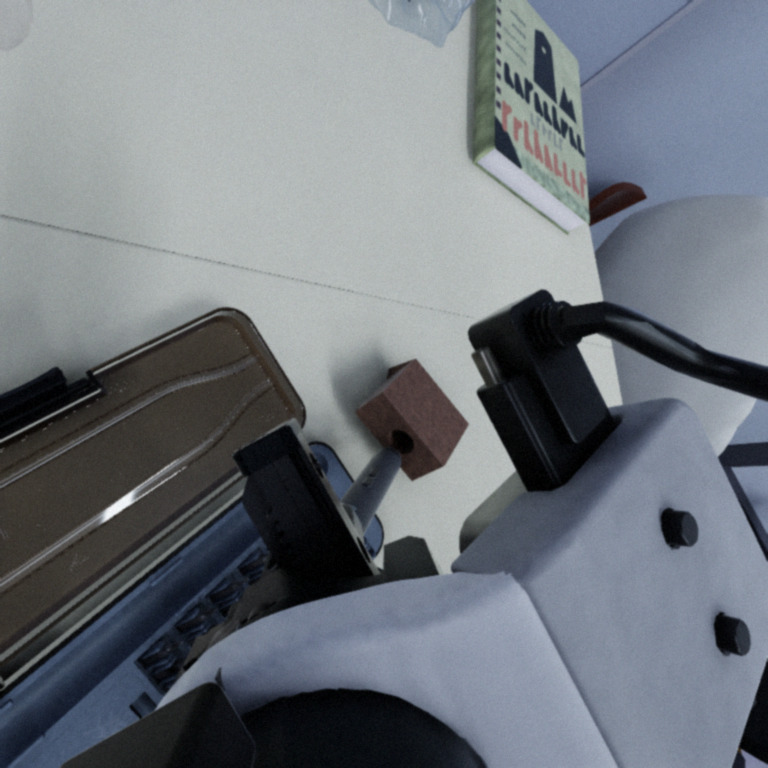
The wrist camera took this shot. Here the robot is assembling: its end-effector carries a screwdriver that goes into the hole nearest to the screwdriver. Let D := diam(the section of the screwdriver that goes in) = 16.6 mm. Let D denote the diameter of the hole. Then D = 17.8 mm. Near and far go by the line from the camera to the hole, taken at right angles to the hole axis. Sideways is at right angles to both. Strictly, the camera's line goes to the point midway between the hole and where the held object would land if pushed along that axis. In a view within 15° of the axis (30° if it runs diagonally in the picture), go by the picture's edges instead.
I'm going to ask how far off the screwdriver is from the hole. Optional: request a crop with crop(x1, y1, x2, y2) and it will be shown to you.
crop(320, 430, 450, 560)
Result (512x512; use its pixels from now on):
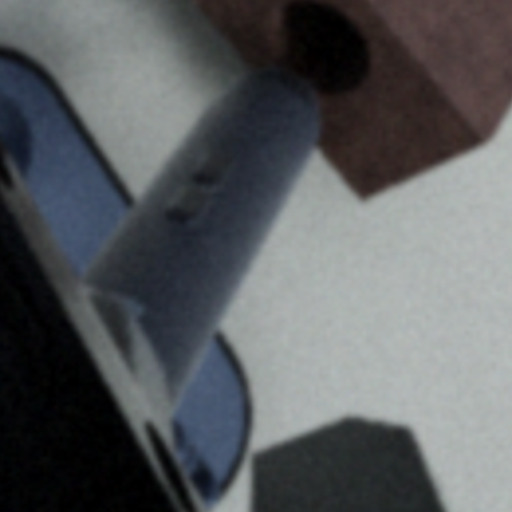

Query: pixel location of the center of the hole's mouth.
(318, 48)

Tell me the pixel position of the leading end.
(298, 69)

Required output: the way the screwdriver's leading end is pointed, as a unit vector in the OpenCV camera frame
[0.25, -0.21, 0.95]

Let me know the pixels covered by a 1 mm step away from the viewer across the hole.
4.7

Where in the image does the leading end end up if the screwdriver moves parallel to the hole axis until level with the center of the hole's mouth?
(304, 63)

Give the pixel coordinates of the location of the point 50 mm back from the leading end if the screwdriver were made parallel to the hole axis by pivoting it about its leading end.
(136, 280)

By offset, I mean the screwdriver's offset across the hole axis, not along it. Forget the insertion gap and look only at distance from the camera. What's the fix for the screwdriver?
Move it toward the camera.

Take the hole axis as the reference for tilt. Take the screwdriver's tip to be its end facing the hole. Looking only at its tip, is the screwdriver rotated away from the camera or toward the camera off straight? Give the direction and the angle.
Away from the camera, 21°

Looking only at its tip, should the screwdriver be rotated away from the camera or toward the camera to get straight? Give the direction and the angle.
Toward the camera, 21°

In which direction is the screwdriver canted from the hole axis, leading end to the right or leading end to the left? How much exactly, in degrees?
left, 2°

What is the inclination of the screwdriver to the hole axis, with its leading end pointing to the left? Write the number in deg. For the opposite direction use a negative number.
2
